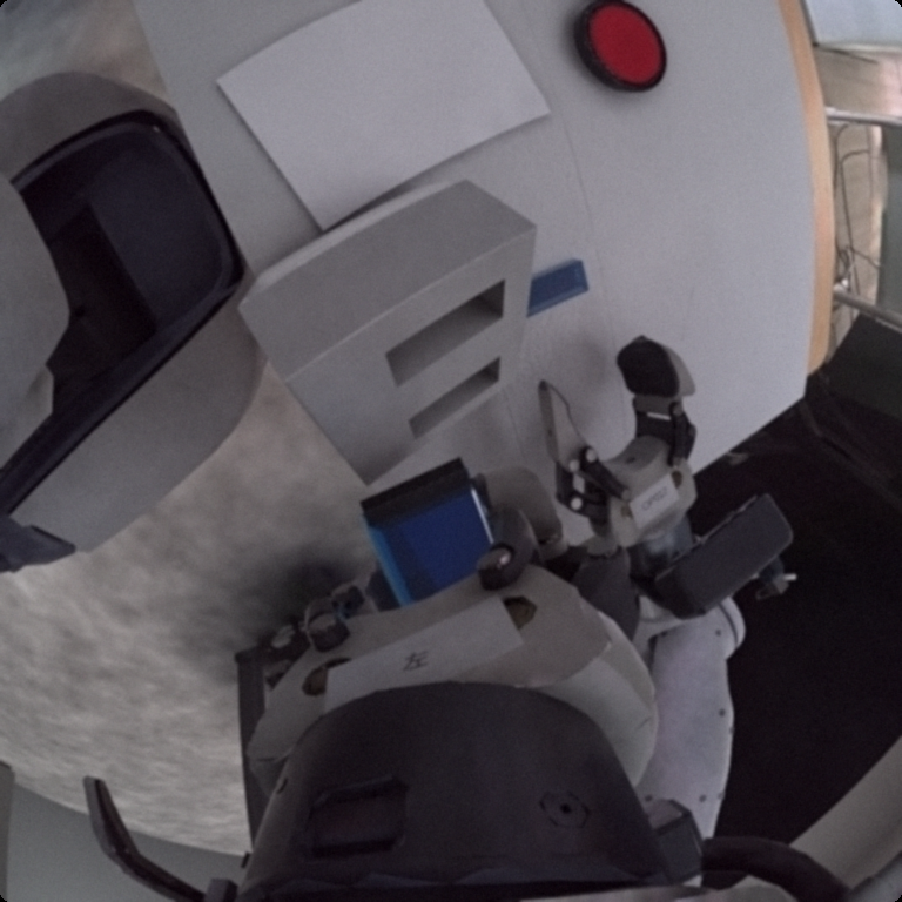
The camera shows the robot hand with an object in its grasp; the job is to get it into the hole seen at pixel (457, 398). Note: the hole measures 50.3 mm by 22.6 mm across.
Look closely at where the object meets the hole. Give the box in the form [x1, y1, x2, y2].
[210, 290, 540, 620]
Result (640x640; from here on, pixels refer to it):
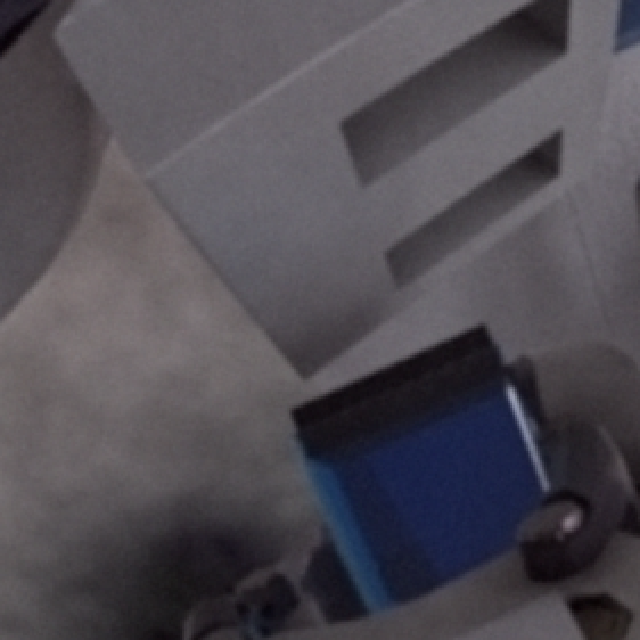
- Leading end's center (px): [393, 373]
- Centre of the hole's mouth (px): [478, 210]
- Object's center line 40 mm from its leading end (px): [462, 539]
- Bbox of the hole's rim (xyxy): [383, 126, 563, 292]
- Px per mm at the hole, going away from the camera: 1.8
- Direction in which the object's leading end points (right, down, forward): [-0.39, -0.87, 0.32]
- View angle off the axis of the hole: 67 degrees
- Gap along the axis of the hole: 17.6 mm
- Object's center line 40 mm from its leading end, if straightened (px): [504, 514]
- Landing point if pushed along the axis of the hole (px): [349, 316]

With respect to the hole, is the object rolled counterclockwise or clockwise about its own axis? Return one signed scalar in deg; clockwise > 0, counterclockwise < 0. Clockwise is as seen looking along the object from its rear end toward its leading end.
-6

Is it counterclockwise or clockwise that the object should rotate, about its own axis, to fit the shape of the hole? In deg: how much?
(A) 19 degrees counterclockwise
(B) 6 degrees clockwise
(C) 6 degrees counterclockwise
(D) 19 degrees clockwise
B

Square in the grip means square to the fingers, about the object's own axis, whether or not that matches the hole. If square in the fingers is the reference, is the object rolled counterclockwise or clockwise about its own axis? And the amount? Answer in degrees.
Clockwise, 1 degree

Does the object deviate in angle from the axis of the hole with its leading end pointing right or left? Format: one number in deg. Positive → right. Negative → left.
+15

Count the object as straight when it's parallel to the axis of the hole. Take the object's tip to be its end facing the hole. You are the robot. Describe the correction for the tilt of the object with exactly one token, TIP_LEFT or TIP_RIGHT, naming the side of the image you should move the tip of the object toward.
TIP_LEFT
